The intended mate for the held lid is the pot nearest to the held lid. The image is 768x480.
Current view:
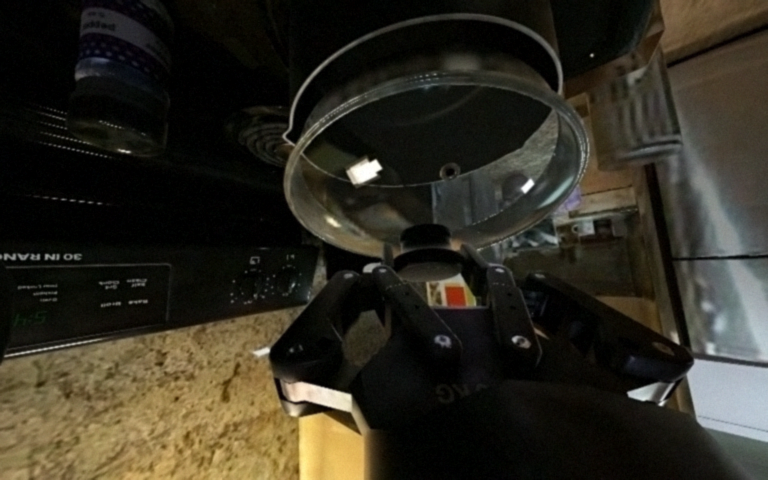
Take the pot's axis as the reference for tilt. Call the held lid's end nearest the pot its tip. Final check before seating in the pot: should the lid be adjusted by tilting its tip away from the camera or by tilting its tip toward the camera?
It should be adjusted by tilting its tip 19° toward the camera.
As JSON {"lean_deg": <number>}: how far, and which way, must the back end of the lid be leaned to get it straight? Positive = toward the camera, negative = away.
{"lean_deg": -19}
